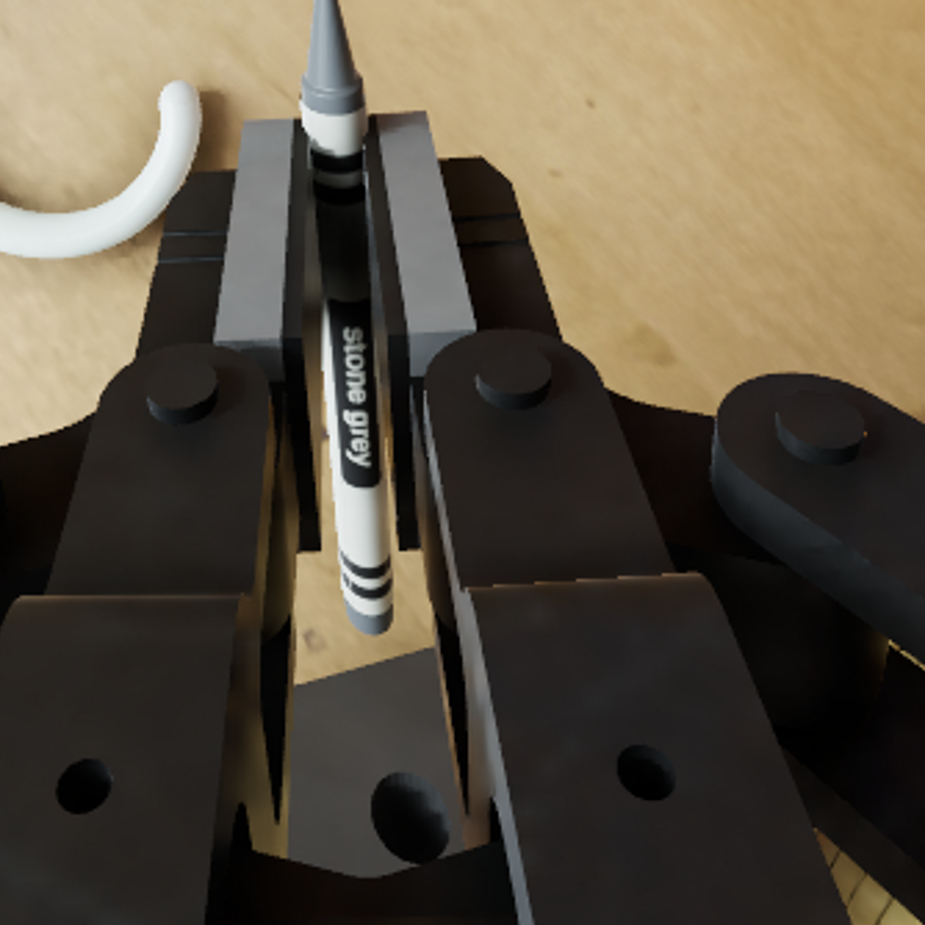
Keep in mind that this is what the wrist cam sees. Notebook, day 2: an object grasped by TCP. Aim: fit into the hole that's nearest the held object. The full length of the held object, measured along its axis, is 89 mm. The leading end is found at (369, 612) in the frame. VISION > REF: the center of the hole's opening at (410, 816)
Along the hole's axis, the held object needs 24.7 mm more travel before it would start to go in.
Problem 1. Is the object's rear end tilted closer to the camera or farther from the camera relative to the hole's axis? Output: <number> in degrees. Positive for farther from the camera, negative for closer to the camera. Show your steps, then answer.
If it were straight, the object would be seen about 42° from end-on
It's seen about 36° from end-on
Its rear end leans 42 - 36 = 6° closer to the camera, so its leading end points farther from the camera
=> -6

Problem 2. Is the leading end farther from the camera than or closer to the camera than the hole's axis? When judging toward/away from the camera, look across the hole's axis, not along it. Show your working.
Leading end at (369, 612), hole at (410, 816)
Gap along the axis ≈ 24.7 mm
Pushed straight in, it lands at (379, 749)
Its miss has a component of 67.3 px farther from the camera
Scale that way ≈ 7.25 px/mm
Offset = 67.3 / 7.25 = 9.3 mm
=> farther
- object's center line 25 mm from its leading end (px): (359, 473)
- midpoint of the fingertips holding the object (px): (342, 231)
